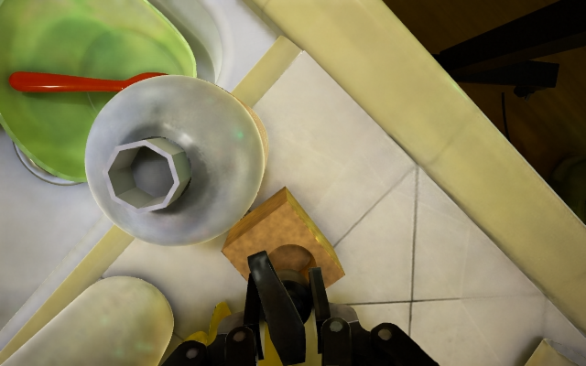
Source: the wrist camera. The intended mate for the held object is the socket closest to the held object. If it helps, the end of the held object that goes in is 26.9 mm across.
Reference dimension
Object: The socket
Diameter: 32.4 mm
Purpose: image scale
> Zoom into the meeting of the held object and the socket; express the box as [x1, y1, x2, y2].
[210, 196, 380, 366]
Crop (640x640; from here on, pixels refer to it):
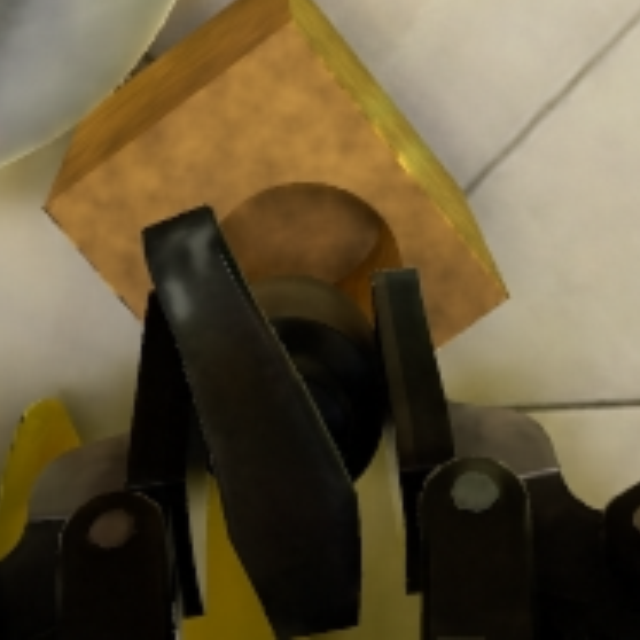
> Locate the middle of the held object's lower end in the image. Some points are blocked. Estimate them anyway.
(289, 363)
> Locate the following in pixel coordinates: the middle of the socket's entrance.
(302, 278)
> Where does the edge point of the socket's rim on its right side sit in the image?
(403, 269)
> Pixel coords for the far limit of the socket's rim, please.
(309, 372)
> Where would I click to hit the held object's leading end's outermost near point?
(282, 272)
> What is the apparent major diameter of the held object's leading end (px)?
183
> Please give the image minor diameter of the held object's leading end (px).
177
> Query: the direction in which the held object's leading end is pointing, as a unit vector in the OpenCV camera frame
[-0.03, -0.01, 1.00]
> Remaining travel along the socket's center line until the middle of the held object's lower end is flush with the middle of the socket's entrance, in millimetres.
17 mm
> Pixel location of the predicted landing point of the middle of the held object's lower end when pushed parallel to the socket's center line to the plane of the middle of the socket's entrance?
(286, 312)
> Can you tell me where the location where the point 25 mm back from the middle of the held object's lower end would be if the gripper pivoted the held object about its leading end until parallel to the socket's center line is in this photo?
(295, 458)
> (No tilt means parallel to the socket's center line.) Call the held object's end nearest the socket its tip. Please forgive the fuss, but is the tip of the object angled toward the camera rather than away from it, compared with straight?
No
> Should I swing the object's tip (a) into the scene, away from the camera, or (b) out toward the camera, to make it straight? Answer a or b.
b
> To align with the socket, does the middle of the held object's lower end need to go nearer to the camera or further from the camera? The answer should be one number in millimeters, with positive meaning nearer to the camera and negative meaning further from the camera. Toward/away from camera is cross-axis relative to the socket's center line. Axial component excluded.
6
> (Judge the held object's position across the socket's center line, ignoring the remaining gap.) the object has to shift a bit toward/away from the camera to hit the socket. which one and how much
toward, 6 mm
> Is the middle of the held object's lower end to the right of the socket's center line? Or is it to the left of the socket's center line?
left
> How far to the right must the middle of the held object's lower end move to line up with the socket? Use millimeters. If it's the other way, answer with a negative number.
3
